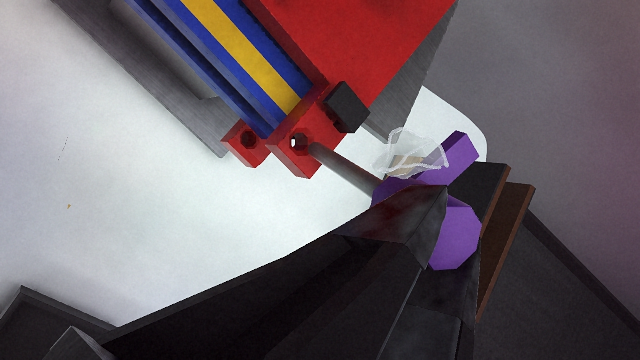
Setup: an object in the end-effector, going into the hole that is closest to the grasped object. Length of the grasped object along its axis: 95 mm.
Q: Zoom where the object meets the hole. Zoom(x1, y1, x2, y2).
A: zoom(250, 110, 360, 220)
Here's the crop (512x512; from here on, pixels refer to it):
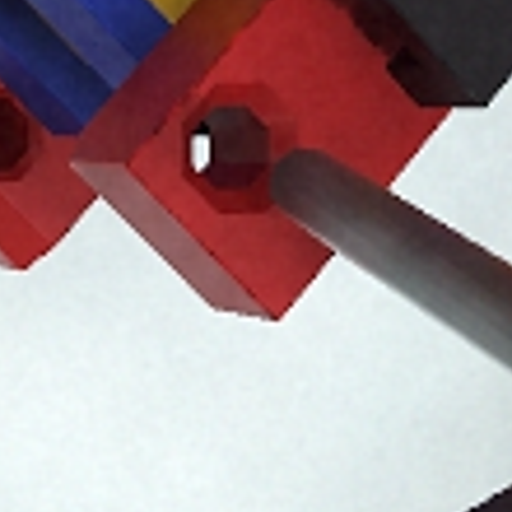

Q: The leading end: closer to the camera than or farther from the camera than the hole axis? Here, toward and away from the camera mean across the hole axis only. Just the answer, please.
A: farther

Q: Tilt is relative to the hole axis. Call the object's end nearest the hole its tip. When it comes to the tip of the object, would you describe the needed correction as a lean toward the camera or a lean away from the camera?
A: Toward

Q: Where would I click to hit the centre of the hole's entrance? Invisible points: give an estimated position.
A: [241, 148]

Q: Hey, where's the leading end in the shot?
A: [283, 169]

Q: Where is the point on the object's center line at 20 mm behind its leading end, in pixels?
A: [370, 226]

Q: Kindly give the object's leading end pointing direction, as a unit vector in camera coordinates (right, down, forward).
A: [-0.36, -0.29, 0.89]

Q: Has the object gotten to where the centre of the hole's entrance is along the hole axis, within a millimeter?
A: yes

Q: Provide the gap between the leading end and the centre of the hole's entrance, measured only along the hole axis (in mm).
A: 0.6

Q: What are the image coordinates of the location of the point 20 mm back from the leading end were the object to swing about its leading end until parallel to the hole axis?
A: [401, 178]
